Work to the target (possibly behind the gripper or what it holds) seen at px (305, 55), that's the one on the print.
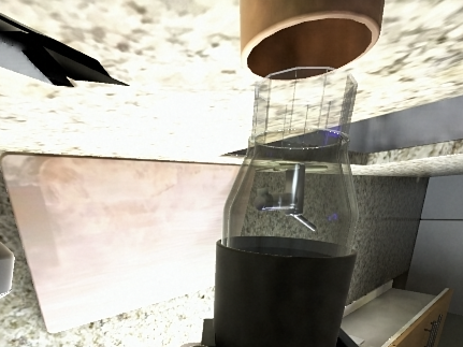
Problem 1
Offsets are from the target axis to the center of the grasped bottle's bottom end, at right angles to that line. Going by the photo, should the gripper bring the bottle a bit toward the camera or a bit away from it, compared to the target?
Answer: A bit toward the camera, 13.2 mm.

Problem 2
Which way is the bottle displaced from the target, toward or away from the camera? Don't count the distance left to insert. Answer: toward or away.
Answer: away

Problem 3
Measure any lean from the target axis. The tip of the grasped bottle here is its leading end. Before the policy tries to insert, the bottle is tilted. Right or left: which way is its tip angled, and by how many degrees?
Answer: Right, 5 degrees

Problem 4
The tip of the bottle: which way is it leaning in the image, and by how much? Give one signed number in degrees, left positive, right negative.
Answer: -5°

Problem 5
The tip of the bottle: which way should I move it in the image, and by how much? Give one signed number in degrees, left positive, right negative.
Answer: 5°
